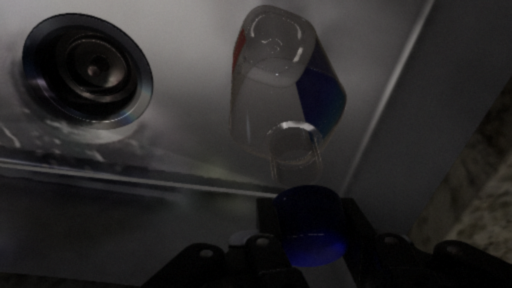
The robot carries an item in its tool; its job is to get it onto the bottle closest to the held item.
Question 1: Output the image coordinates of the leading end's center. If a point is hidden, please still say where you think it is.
[305, 206]
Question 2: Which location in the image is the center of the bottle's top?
[296, 170]
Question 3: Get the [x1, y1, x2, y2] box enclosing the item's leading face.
[270, 184, 341, 225]
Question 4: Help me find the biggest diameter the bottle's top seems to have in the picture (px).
52
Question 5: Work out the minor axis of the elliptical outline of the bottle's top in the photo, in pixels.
40
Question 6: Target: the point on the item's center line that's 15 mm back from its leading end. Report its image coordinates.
[309, 236]
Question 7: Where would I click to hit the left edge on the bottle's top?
[271, 175]
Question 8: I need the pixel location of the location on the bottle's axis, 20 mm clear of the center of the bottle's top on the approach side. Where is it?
[302, 199]
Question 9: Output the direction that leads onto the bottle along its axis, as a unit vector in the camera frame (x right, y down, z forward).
[-0.03, -0.57, 0.82]
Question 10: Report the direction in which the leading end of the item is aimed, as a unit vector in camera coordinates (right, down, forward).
[-0.02, -0.72, 0.70]
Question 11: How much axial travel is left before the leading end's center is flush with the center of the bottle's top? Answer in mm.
23 mm
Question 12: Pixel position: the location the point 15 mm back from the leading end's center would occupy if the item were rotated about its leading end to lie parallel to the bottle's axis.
[310, 232]
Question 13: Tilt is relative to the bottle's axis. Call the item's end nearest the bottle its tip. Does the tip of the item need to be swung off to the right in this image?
No.
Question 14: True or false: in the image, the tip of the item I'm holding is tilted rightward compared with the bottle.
True
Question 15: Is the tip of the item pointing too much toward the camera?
Yes
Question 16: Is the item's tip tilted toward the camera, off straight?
Yes.
